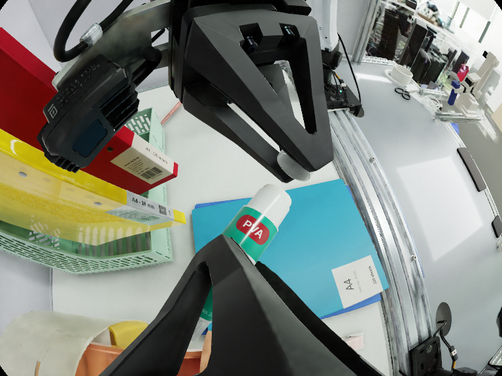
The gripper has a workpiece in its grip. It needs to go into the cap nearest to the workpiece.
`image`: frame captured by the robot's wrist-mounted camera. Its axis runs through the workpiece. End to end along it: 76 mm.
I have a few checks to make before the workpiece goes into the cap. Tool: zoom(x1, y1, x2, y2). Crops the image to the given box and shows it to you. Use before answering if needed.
zoom(200, 100, 360, 260)
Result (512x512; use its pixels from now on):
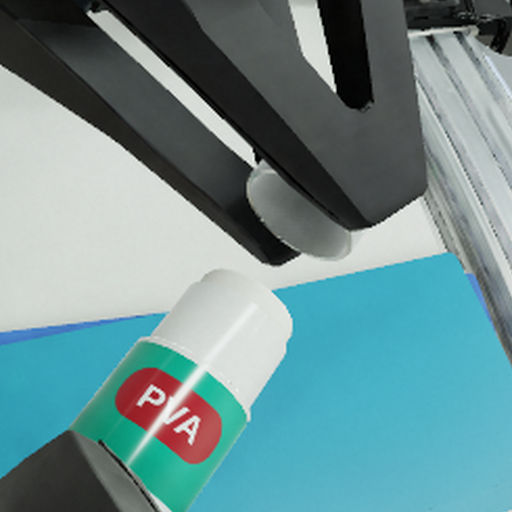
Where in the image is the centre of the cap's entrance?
(297, 216)
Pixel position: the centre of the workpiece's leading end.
(249, 302)
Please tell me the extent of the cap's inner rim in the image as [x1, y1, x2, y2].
[251, 173, 347, 257]
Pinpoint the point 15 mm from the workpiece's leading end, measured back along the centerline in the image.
(193, 380)
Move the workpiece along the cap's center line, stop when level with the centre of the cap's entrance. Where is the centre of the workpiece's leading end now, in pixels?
(302, 234)
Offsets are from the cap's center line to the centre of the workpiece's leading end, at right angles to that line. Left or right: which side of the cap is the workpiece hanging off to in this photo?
right
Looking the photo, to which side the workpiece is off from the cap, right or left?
Right
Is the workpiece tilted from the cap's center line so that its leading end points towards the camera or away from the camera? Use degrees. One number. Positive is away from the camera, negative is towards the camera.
5
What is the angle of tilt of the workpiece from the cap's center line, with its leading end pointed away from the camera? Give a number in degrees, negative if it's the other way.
5
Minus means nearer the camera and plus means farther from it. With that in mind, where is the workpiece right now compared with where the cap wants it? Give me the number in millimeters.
+3.4 mm
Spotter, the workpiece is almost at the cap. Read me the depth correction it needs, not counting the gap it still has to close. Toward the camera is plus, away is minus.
+3.4 mm
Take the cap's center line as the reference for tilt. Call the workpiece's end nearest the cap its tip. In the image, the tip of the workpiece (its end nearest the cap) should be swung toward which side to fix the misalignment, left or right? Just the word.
right
